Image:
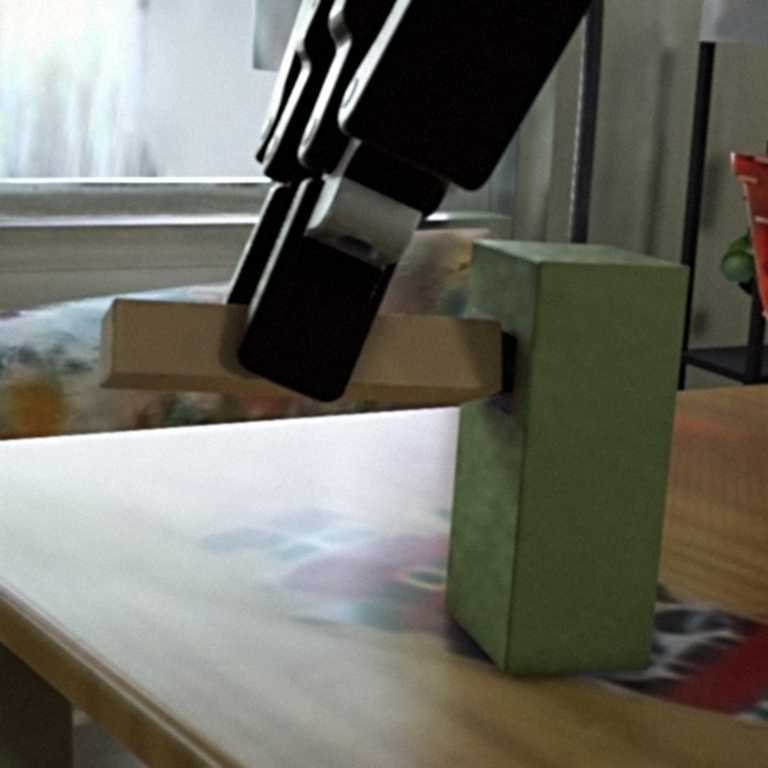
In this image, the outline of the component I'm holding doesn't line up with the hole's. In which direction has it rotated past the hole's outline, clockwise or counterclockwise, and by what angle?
Counterclockwise, 18°.
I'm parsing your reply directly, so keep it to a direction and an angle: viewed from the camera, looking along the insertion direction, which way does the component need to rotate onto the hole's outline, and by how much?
clockwise 18°
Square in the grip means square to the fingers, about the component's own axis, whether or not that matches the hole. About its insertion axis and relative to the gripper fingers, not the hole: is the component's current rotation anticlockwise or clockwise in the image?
anticlockwise
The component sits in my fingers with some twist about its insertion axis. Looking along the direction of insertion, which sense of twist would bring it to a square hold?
Clockwise
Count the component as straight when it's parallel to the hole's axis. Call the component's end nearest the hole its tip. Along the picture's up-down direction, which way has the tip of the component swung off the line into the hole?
Downward
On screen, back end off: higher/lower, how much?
Higher, 2°
